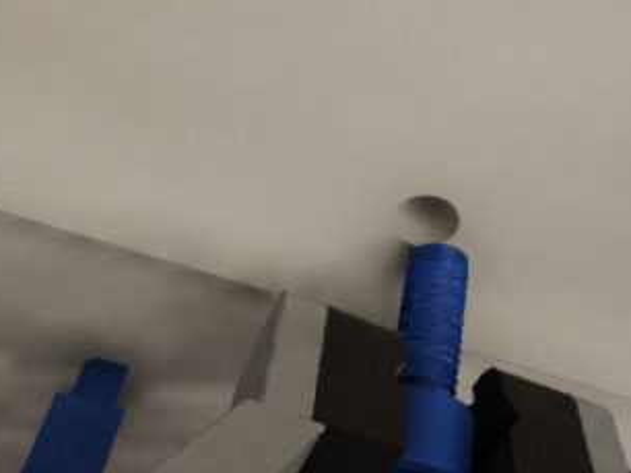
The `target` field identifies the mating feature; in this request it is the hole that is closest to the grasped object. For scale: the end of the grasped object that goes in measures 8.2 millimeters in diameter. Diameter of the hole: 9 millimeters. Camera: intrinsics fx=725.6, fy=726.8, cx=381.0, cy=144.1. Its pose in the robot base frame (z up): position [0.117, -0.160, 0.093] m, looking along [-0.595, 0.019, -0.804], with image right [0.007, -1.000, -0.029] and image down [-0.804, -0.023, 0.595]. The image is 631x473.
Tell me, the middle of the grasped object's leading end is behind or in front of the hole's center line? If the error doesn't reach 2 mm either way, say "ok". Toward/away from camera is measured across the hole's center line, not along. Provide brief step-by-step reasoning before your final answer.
Leading end at [439, 260], hole at [425, 222]
Gap along the axis ≈ 3.7 mm
Pushed straight in, it lands at [438, 241]
Its miss has a component of 19.3 px away from the viewer
Scale that way ≈ 5.37 px/mm
Offset = 19.3 / 5.37 = 3.6 mm
Final answer: behind
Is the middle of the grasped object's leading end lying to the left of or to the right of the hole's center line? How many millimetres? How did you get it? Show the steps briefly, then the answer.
Leading end at [439, 260], hole at [425, 222]
Gap along the axis ≈ 3.7 mm
Pushed straight in, it lands at [438, 241]
Its miss has a component of 12.4 px to the right
Scale that way ≈ 7.33 px/mm
Offset = 12.4 / 7.33 = 1.7 mm
Final answer: right, 1.7 mm
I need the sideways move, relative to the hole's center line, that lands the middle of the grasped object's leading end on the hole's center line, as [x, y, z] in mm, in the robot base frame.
[3.5, 2.0, 0.0]
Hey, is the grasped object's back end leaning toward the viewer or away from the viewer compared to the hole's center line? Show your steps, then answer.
If it were straight, the grasped object would be seen about 46° from end-on
It's seen about 57° from end-on
Its back end leans 57 - 46 = 11° away from the viewer, so its leading end points toward the viewer
Final answer: away
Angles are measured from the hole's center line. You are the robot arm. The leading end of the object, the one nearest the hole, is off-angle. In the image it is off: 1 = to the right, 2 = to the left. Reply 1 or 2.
1
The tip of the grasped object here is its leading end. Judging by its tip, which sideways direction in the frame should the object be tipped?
Left
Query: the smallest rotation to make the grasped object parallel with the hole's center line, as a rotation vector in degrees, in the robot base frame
[8, 12, 0]
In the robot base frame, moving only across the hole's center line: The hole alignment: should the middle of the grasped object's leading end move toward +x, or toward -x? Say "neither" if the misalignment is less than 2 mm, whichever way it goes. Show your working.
Move to the right ≈ -1.7 mm, along [0.08, -1.00, 0.00]
Move away from the viewer ≈ -3.6 mm, along [-1.00, -0.08, 0.00]
x: -1.7 × 0.08 + -3.6 × -1.0 = 3.5 mm
Final answer: +x
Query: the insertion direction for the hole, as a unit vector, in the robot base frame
[0.00, 0.00, -1.00]
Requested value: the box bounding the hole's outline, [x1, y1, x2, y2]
[391, 197, 458, 246]
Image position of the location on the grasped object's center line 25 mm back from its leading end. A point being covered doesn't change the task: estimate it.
[413, 449]
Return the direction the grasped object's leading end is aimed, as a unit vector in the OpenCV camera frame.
[0.17, -0.74, 0.65]
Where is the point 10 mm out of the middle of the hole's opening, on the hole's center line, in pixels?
[426, 277]
